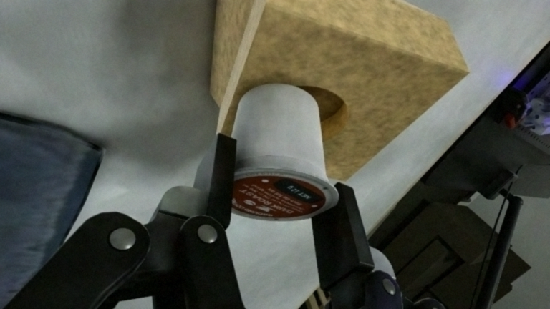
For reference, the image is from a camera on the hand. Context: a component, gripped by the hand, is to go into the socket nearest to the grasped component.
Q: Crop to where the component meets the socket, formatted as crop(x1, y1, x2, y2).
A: crop(120, 0, 400, 280)
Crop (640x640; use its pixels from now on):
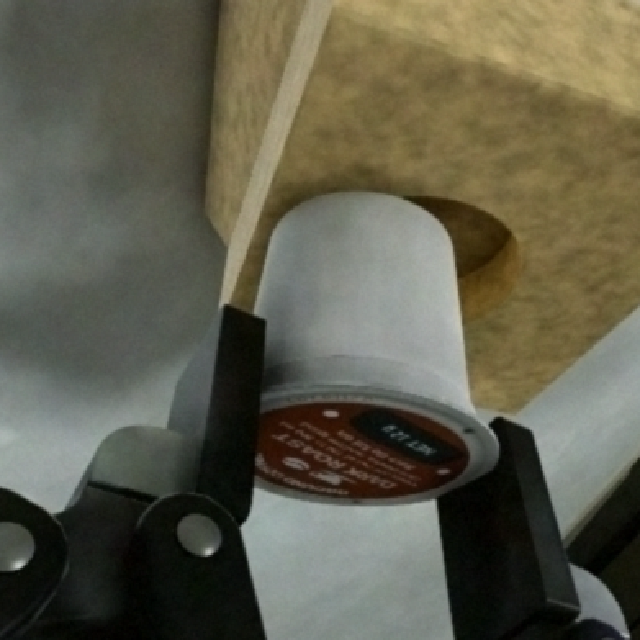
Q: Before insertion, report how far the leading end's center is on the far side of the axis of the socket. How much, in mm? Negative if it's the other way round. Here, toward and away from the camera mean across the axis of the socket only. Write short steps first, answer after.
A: Leading end at (361, 252), socket at (415, 273)
Gap along the axis ≈ 1.6 mm
Pushed straight in, it lands at (361, 246)
Its miss has a component of 26.7 px closer to the camera
Scale that way ≈ 3.15 px/mm
Offset = 26.7 / 3.15 = 8.5 mm
=> -8.5
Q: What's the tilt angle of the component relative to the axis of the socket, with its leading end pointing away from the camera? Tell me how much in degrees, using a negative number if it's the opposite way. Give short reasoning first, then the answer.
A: If it were straight, the component would be seen about 49° from end-on
It's seen about 51° from end-on
Its rear end leans 51 - 49 = 2° farther from the camera, so its leading end points closer to the camera
=> -2
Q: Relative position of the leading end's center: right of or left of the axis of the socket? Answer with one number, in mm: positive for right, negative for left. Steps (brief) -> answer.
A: Leading end at (361, 252), socket at (415, 273)
Gap along the axis ≈ 1.6 mm
Pushed straight in, it lands at (361, 246)
Its miss has a component of 53.6 px left
Scale that way ≈ 4.8 px/mm
Offset = 53.6 / 4.8 = 11.2 mm
=> -11.2
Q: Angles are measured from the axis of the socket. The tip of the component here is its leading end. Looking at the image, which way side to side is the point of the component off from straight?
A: Right
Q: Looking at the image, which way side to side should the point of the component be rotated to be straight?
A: Left
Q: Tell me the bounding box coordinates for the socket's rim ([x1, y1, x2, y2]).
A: [310, 196, 522, 332]
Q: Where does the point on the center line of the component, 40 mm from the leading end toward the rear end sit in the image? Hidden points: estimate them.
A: (350, 431)
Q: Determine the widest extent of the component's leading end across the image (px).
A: 184 px
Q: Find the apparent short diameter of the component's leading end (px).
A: 117 px
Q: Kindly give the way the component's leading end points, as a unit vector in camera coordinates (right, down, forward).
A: [0.05, -0.85, 0.52]
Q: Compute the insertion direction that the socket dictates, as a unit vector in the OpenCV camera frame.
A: [0.03, -0.83, 0.55]
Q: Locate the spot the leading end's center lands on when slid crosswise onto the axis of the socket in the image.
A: (415, 278)
